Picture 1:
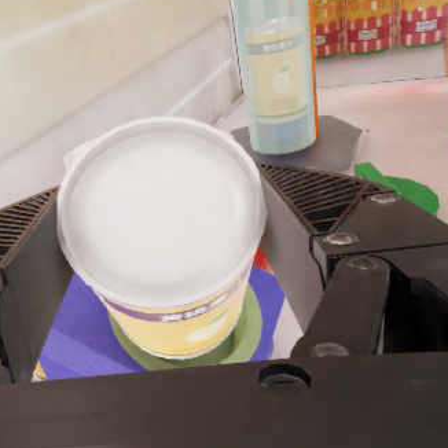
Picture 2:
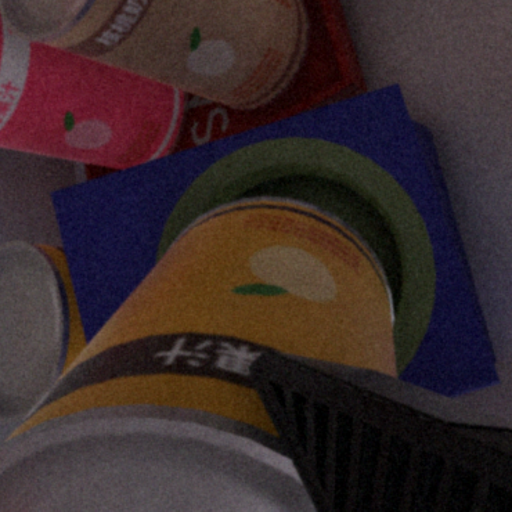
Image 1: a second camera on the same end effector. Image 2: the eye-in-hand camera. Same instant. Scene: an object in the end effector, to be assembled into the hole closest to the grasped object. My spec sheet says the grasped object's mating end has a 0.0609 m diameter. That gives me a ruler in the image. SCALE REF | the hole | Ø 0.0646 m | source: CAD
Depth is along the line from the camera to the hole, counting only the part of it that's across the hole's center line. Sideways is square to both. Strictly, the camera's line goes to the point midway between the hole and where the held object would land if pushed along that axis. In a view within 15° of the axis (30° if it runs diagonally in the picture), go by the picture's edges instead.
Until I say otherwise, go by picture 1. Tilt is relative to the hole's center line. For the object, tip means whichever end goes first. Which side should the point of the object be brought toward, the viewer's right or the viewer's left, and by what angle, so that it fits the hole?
The viewer's left, 8°
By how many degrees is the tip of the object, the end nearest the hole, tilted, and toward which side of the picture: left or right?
8° to the right
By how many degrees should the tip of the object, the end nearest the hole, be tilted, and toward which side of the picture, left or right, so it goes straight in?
8° to the left
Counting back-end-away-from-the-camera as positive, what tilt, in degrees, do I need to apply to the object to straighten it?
20 degrees
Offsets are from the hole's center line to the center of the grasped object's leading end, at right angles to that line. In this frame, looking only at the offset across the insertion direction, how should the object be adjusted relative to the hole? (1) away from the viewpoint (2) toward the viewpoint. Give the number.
1
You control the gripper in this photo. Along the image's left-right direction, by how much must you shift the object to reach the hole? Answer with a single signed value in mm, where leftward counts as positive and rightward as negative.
-6.6 mm
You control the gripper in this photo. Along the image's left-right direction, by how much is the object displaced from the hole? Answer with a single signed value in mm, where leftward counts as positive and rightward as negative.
+6.6 mm
